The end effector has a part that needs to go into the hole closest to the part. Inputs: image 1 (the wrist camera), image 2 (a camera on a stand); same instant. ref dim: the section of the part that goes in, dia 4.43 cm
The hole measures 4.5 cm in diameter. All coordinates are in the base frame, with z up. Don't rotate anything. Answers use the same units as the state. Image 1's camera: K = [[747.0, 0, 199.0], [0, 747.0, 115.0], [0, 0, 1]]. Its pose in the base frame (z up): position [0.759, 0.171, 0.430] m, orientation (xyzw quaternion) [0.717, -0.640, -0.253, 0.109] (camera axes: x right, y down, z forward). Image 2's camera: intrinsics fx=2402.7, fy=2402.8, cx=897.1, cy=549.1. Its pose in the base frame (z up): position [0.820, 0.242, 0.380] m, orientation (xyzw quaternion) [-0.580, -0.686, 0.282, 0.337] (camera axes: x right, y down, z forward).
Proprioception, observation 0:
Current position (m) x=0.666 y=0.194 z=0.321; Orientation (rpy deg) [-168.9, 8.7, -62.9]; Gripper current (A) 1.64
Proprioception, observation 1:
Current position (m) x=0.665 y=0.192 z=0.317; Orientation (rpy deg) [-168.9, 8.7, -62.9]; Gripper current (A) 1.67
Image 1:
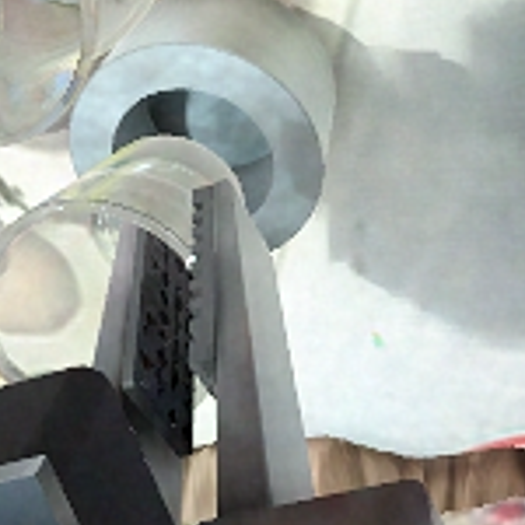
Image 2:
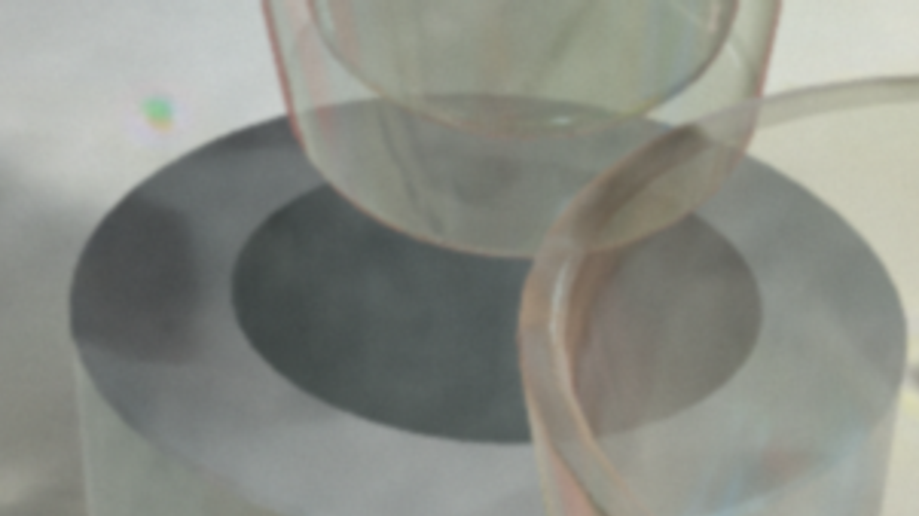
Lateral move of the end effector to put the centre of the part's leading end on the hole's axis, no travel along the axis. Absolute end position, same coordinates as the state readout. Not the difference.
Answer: x=0.667 y=0.191 z=0.317

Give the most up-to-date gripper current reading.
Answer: 1.67 A
